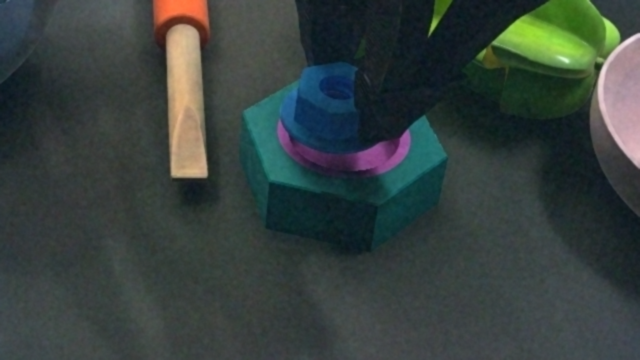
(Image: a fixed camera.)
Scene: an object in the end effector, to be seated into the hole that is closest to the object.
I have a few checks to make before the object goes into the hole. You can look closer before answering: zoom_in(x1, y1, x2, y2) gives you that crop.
zoom_in(200, 30, 450, 280)
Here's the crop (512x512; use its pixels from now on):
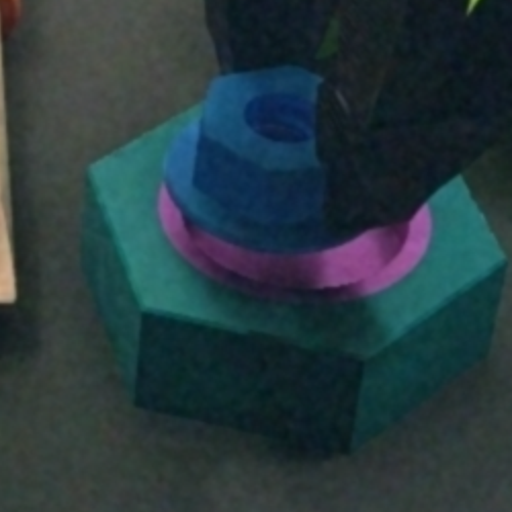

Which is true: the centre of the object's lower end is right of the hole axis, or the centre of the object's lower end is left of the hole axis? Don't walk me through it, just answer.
Left

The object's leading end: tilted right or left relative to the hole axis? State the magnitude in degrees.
Left, 1°

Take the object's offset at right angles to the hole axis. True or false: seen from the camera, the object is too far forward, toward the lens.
True

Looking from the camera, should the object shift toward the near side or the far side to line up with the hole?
Far side
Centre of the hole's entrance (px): [295, 211]
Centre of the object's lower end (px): [274, 184]
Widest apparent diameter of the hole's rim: 230 px
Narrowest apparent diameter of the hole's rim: 146 px
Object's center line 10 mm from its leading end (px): [282, 132]
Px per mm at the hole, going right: 6.4
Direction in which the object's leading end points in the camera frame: [-0.11, 0.74, 0.66]
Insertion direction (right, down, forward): [-0.09, 0.74, 0.67]

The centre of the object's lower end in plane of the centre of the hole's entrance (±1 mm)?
No
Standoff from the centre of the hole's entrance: 7 mm
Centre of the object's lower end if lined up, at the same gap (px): [300, 176]
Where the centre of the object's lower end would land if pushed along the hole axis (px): [270, 219]
